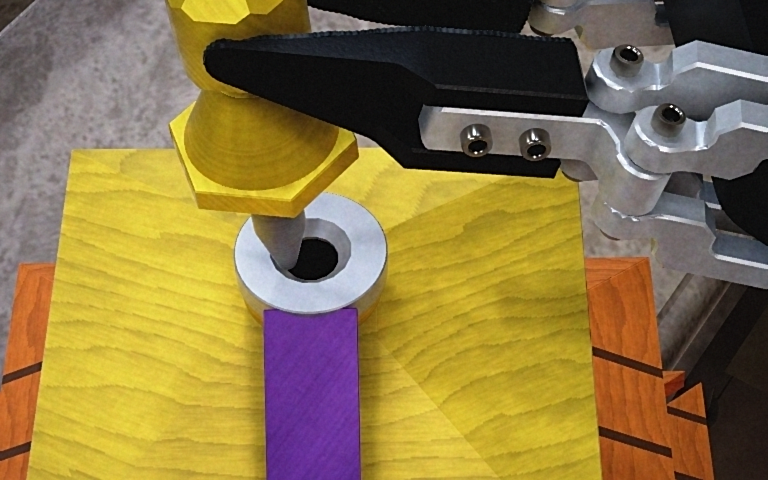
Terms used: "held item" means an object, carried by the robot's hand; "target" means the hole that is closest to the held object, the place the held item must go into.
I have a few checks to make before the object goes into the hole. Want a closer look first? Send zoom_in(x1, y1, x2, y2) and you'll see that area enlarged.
zoom_in(160, 150, 390, 380)
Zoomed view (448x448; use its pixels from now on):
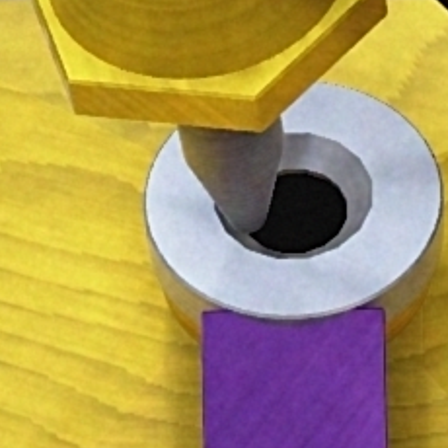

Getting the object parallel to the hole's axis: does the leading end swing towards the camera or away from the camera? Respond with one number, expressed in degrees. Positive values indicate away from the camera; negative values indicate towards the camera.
1

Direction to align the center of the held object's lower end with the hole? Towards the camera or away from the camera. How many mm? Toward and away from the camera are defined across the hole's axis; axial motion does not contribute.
away, 3.0 mm

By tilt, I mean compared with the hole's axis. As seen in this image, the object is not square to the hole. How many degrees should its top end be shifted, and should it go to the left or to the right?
4 degrees, to the right

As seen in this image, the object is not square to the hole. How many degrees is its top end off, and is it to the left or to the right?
4 degrees, to the left

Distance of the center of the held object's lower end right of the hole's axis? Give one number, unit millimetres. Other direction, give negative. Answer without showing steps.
-4.6

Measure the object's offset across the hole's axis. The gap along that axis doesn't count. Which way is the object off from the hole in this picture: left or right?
left
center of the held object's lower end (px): x=248, y=218
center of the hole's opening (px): x=293, y=195
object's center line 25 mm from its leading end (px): x=216, y=55
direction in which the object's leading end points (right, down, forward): [0.08, 0.62, 0.78]

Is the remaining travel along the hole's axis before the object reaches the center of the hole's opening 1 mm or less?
yes
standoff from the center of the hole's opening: 0.7 mm
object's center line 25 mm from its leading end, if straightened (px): x=234, y=58
